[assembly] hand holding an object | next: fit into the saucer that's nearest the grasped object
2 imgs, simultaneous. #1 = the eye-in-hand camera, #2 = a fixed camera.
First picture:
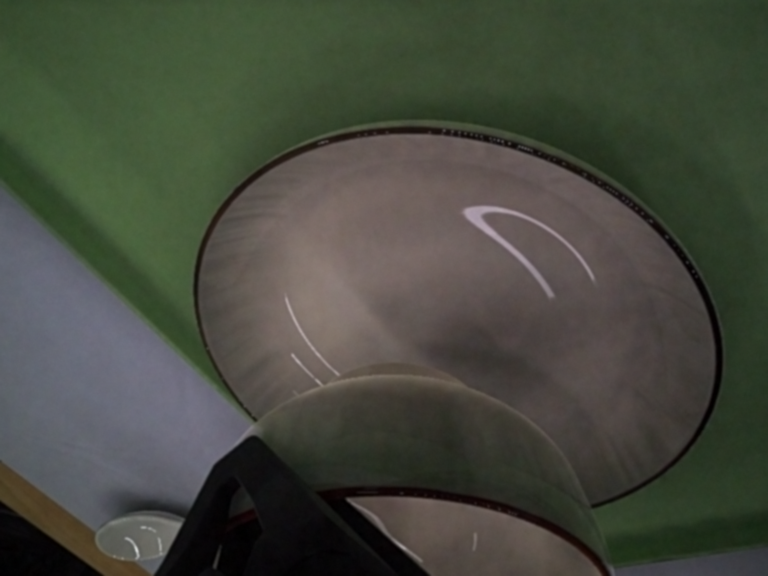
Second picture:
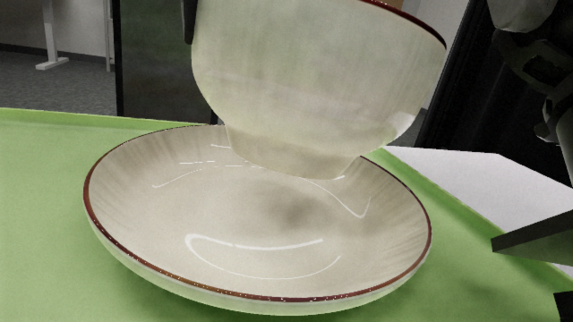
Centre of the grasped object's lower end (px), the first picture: [398, 418]
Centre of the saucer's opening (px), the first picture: [436, 367]
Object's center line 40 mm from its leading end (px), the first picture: [392, 525]
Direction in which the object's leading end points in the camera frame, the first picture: [0.06, -0.65, 0.76]
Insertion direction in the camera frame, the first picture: [0.24, -0.63, 0.74]
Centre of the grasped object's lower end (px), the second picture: [285, 160]
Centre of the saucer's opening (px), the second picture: [268, 174]
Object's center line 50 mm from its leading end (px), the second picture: [310, 62]
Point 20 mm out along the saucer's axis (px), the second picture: [274, 142]
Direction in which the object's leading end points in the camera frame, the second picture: [-0.24, 0.95, 0.22]
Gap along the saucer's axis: 1.6 cm
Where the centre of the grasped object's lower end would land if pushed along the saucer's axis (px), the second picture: [280, 186]
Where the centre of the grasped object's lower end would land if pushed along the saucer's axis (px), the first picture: [408, 384]
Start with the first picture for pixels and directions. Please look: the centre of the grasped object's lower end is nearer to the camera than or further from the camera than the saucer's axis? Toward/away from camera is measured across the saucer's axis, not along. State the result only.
Further
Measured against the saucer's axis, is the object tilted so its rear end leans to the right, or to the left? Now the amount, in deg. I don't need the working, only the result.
Right, 10 deg
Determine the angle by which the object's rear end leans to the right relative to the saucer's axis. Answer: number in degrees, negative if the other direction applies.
10
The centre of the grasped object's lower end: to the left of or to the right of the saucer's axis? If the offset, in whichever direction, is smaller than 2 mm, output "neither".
Left
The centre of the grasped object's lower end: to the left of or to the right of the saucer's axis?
Left
